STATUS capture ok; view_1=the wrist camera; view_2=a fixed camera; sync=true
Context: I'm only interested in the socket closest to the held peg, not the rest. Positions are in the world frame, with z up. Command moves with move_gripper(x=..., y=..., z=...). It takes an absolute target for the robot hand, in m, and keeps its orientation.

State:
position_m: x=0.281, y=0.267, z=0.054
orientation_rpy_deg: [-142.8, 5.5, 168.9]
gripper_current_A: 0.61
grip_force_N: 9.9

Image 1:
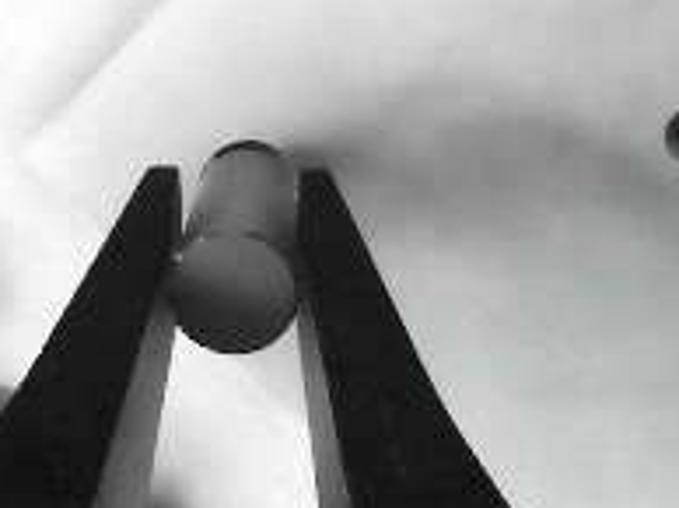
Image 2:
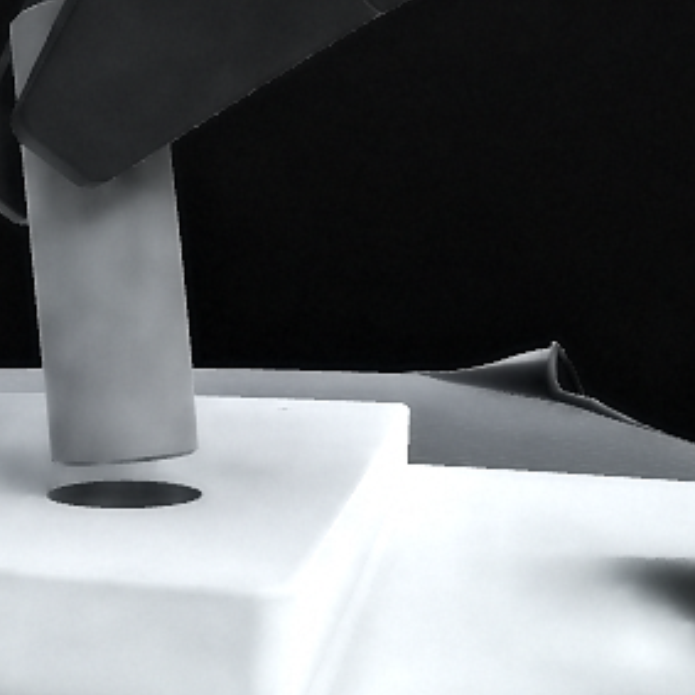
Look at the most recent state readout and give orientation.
[-142.8, 5.5, 168.9]
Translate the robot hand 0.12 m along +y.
move_gripper(x=0.281, y=0.387, z=0.054)
